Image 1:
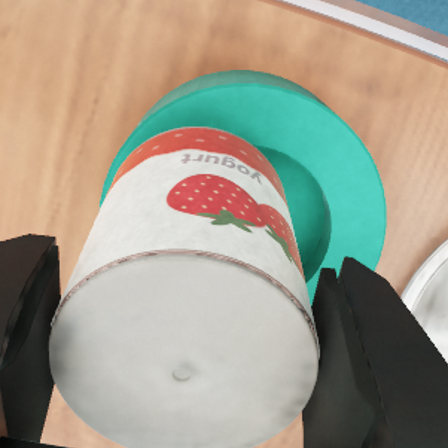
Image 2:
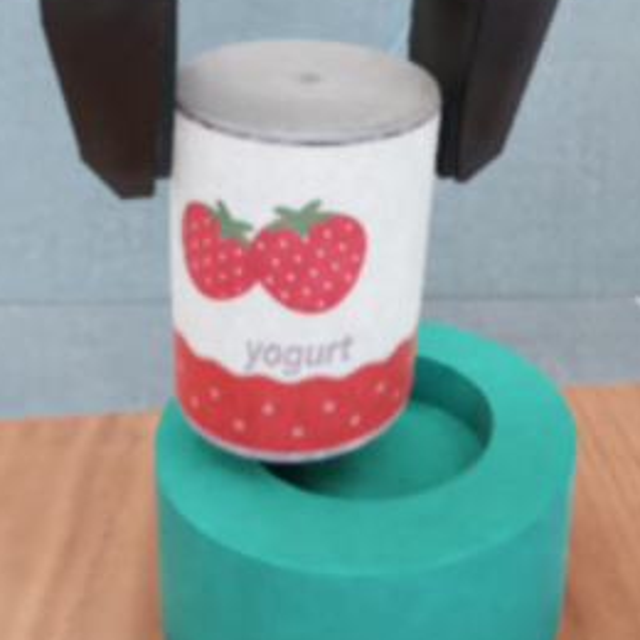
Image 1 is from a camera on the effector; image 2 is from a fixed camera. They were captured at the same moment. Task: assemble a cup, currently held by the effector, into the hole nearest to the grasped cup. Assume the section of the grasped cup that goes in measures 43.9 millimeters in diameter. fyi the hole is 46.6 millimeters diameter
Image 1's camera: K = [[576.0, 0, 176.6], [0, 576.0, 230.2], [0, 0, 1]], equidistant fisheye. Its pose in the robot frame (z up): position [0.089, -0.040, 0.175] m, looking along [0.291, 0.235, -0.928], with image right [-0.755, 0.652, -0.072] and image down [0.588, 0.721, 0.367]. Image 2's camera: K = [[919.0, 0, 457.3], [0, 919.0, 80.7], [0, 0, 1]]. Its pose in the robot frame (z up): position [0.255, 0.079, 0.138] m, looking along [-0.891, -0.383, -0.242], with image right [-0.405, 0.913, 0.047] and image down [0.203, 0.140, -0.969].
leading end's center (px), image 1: (197, 208)
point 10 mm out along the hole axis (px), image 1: (245, 246)
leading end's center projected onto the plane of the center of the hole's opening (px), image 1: (198, 201)
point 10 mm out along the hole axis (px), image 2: (371, 367)
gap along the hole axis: 5.7 mm
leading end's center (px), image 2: (295, 378)

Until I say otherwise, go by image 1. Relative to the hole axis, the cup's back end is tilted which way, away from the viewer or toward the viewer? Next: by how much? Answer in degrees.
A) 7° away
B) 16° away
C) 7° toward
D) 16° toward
A
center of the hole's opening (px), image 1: (243, 231)
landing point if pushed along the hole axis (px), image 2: (295, 405)
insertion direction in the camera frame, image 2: [-0.05, 0.97, 0.24]

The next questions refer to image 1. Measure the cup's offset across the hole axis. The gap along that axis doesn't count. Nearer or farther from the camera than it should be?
nearer

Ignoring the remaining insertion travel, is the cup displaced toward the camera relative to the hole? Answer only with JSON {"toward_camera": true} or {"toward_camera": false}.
{"toward_camera": true}
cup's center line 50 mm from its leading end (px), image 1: (185, 335)
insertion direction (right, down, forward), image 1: [0.07, -0.37, 0.93]
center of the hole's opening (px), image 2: (370, 415)
